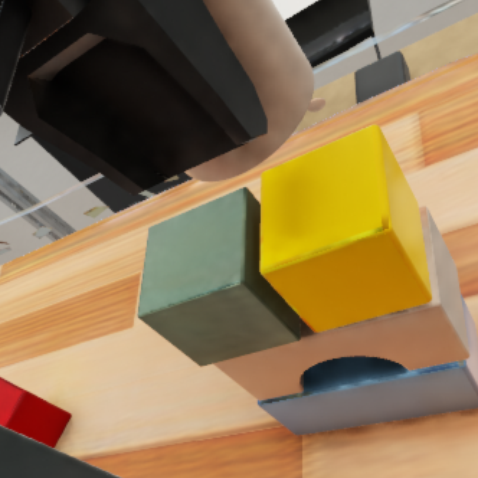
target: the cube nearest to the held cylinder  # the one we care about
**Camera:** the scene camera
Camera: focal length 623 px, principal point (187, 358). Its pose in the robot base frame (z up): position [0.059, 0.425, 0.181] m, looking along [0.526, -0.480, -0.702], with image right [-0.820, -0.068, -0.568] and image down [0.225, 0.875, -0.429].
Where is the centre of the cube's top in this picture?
(317, 196)
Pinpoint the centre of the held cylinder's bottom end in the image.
(244, 118)
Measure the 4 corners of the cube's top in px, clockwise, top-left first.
(258, 171), (377, 119), (390, 227), (257, 273)
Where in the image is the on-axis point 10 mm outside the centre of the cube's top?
(295, 166)
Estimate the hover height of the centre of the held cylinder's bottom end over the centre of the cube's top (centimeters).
2.5
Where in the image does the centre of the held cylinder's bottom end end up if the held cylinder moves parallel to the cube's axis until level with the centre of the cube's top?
(303, 200)
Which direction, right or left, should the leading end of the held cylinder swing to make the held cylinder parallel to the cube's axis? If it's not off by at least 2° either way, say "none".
none
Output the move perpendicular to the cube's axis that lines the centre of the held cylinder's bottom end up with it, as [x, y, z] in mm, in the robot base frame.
[-3.2, 0.4, 0.0]
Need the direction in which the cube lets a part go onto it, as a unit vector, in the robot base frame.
[0.00, 0.00, -1.00]
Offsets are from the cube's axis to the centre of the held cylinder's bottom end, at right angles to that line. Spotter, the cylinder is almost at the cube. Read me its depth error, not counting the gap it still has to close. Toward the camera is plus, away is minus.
-2 mm
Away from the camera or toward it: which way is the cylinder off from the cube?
away
